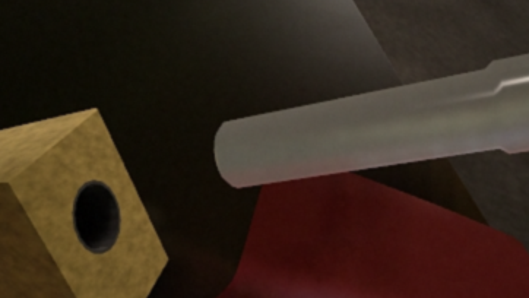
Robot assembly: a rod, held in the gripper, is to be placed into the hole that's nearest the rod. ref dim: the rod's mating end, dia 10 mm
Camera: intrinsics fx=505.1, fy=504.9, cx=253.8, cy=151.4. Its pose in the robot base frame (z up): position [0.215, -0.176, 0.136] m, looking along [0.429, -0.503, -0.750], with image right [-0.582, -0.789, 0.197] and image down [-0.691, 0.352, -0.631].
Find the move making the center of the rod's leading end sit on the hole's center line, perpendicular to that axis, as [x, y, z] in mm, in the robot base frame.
[-5.4, 3.6, -1.7]
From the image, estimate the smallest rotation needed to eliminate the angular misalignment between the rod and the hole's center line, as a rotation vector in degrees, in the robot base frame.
[0, 0, 0]
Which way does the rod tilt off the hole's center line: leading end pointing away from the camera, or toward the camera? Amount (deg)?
0°
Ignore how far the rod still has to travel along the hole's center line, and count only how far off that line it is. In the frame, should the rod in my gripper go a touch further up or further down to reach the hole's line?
down
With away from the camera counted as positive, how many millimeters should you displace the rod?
-2.7 mm
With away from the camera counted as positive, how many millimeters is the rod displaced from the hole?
2.7 mm
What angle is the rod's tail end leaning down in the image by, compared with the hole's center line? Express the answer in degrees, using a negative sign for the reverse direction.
0
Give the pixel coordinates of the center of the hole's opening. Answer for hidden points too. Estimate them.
[98, 216]
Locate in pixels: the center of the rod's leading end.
[226, 155]
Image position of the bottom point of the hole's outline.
[103, 250]
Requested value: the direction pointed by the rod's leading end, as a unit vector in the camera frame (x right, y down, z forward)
[-0.92, 0.16, 0.35]
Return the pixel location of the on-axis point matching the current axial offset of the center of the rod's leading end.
[225, 198]
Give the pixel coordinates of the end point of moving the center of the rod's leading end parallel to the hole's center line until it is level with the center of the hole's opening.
[103, 177]
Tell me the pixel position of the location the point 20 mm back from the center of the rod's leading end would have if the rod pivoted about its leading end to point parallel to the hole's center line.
[361, 132]
